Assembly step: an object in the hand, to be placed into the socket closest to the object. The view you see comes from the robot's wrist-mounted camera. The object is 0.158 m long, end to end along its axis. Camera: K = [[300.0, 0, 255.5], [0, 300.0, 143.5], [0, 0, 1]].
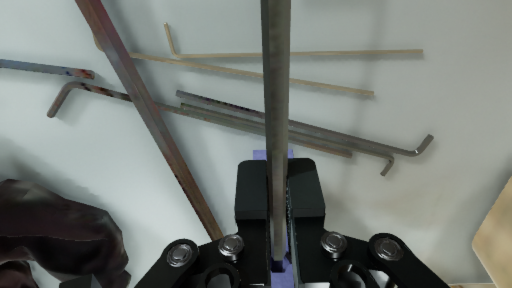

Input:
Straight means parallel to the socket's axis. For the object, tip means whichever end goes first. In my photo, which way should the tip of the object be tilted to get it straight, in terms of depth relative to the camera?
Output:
Toward the camera
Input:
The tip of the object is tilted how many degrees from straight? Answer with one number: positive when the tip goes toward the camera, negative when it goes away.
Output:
-4.0°
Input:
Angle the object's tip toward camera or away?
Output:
toward
